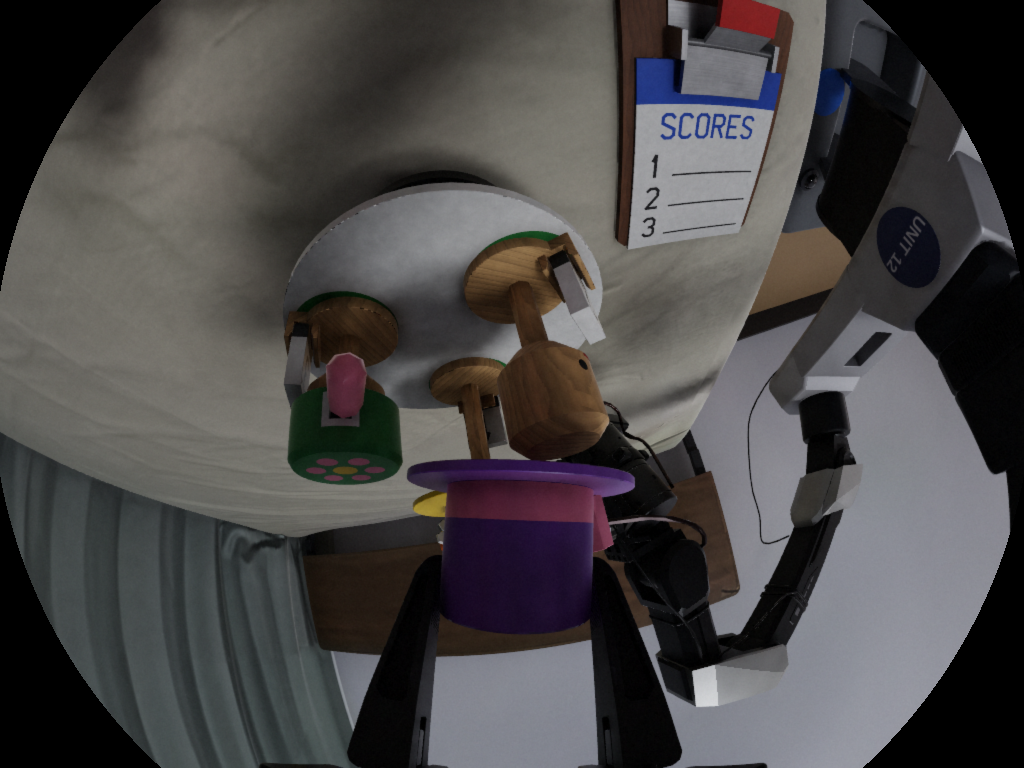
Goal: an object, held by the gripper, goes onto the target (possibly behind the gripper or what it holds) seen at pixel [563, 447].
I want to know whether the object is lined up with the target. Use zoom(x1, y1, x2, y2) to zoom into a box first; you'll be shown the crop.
zoom(290, 320, 650, 680)
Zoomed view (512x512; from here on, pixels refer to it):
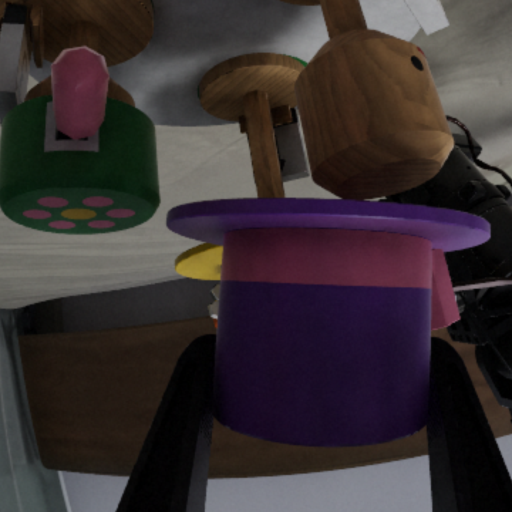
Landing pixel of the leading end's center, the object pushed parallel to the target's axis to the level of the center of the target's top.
(319, 190)
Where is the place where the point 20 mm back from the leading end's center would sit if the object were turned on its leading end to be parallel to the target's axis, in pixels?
(345, 311)
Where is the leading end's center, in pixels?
(328, 230)
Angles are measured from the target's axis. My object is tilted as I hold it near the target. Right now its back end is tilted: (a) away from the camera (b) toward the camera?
a
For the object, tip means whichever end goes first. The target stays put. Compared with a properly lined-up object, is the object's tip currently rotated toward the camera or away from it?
The tip is rotated 4° toward the camera.
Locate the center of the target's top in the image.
(388, 181)
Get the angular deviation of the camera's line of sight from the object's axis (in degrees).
82
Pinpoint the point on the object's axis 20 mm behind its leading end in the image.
(324, 313)
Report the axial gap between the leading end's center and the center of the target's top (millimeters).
10.3
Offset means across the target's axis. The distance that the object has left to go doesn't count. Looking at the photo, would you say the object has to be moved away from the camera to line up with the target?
Yes
